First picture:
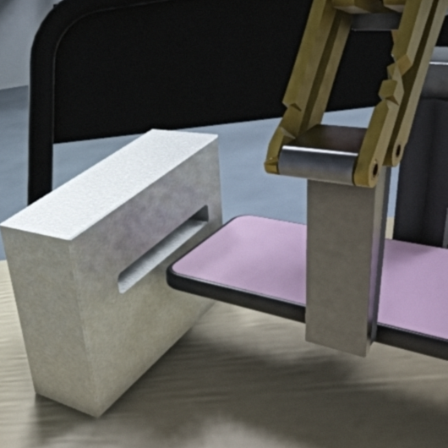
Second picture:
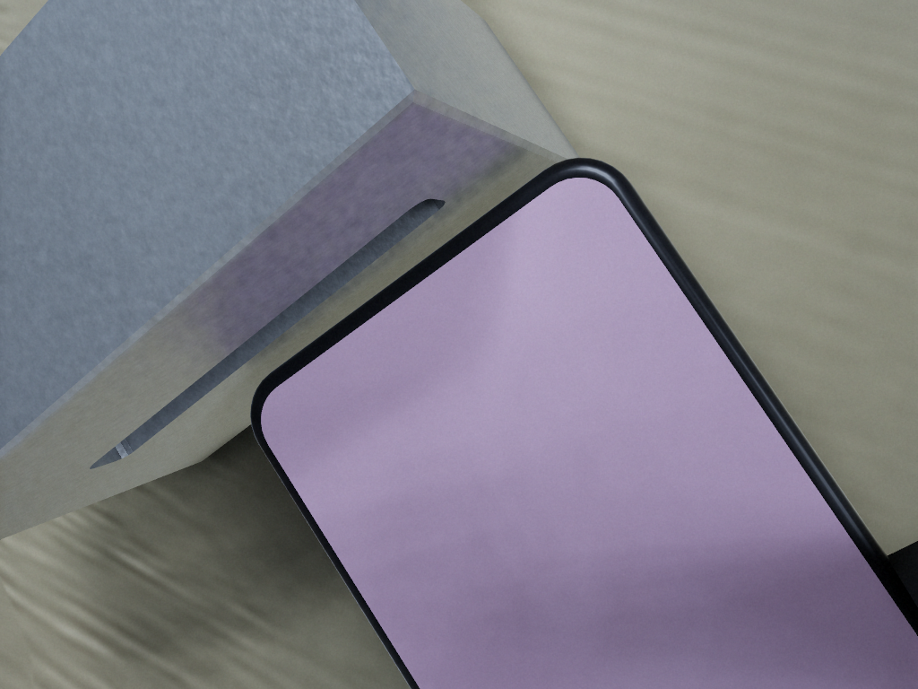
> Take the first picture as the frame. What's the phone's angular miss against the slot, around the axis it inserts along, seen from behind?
3 degrees clockwise

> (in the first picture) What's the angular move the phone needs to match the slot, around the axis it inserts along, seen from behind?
3 degrees counterclockwise

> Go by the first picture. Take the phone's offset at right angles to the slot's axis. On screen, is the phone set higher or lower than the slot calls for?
higher

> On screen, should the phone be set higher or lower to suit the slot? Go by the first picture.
lower

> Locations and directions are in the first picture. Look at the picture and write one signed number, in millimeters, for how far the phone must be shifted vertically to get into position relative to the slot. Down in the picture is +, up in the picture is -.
+2.8 mm

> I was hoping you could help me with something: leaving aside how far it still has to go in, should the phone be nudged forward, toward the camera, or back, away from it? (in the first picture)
forward

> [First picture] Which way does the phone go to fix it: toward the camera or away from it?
Toward the camera, 25.5 mm.

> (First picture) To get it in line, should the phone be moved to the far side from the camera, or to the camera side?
To the camera side, 25.5 mm.
